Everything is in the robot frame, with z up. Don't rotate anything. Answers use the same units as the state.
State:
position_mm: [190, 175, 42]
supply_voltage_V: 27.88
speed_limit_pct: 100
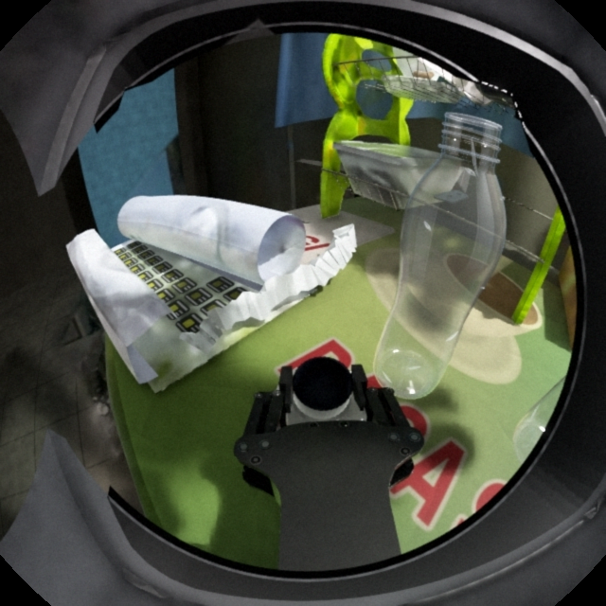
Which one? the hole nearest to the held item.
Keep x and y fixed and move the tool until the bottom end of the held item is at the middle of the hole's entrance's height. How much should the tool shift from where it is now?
[0, 0, -6]
